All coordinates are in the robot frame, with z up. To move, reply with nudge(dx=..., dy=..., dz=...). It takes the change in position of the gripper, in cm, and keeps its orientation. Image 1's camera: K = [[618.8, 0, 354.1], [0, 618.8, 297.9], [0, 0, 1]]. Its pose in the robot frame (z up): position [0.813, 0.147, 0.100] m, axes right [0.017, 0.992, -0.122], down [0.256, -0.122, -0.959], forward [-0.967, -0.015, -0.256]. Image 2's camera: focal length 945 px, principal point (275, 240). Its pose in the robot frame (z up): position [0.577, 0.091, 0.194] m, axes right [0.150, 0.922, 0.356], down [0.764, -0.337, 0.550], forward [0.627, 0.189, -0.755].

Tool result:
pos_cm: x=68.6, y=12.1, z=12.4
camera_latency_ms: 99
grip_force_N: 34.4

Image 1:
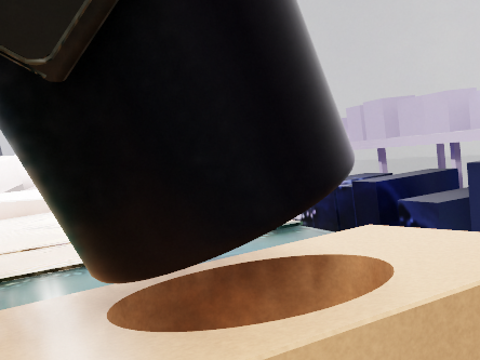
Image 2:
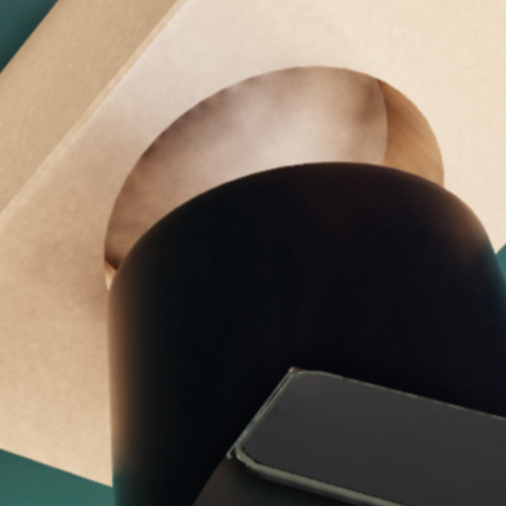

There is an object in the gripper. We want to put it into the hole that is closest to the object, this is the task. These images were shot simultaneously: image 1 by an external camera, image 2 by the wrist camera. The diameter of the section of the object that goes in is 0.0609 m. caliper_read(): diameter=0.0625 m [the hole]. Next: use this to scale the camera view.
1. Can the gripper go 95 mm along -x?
nudge(dx=-9.5, dy=0.0, dz=0.0)

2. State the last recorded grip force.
34.4 N
